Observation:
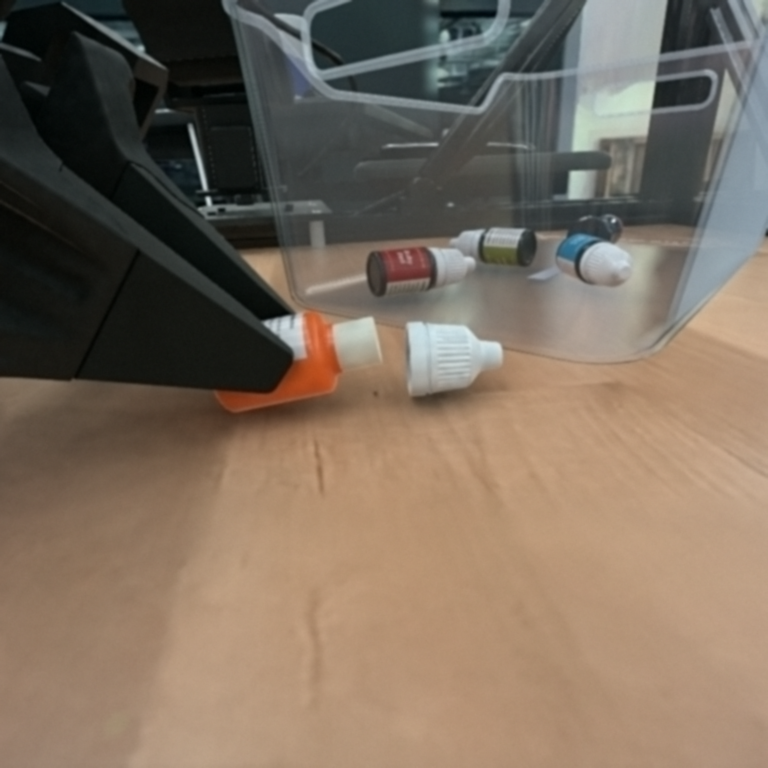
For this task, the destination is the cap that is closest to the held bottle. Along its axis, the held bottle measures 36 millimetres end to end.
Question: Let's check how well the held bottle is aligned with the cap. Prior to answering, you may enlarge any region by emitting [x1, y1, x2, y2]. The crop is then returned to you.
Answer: [290, 250, 460, 420]
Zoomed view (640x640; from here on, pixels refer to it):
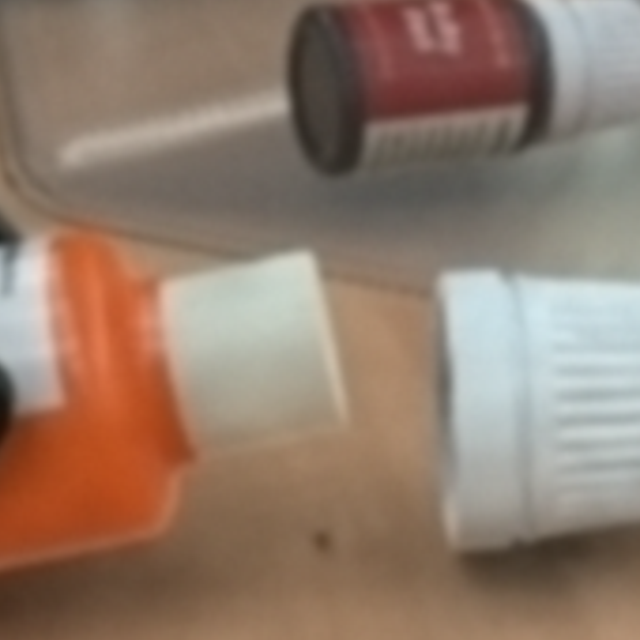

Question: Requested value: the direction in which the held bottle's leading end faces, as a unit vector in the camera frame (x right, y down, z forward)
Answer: [0.98, -0.20, -0.06]

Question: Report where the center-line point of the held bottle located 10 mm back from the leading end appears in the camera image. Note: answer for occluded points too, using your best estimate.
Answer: [165, 373]

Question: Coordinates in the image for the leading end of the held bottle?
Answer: [327, 339]

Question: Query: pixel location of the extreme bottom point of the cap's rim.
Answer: [450, 527]

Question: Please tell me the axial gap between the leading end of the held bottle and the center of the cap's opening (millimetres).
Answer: 7.1

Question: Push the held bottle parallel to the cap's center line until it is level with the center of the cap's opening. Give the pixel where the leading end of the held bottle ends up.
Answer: [446, 333]

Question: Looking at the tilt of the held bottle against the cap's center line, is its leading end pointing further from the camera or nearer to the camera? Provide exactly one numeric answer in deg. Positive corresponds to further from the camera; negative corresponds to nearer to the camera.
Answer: -4

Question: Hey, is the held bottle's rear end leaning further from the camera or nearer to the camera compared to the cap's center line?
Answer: further

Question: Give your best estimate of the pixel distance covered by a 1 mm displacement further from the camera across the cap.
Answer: 1.1

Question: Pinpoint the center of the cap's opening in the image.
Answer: [445, 412]

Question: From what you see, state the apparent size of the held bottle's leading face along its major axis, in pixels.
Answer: 181

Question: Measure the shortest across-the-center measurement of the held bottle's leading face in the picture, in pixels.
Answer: 10

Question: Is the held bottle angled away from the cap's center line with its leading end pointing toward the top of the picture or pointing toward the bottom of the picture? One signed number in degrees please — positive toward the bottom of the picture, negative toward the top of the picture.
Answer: -9

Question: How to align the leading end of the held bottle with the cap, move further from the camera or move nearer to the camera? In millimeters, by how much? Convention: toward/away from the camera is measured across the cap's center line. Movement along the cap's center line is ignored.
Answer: Hard to tell from this view: probably between 3.0 mm nearer and 11.0 mm further. A closer look or another angle would help.

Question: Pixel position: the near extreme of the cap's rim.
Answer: [453, 414]

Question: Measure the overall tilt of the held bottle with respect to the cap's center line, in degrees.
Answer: 10
